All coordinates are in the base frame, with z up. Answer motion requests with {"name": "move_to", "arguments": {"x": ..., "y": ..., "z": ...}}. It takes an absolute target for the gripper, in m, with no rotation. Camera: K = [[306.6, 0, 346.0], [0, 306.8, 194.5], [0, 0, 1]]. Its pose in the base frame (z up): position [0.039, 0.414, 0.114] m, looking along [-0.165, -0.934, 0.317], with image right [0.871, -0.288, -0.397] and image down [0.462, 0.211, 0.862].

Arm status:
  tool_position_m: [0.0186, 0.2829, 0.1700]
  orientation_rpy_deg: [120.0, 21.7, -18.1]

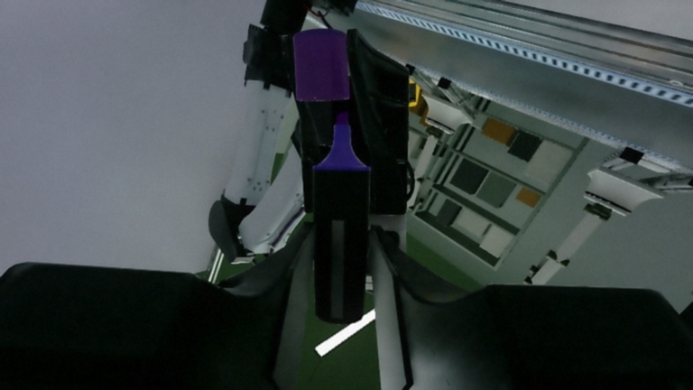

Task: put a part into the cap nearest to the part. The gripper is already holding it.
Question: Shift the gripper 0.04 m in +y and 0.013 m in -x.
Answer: {"name": "move_to", "arguments": {"x": 0.0056, "y": 0.3229, "z": 0.1700}}
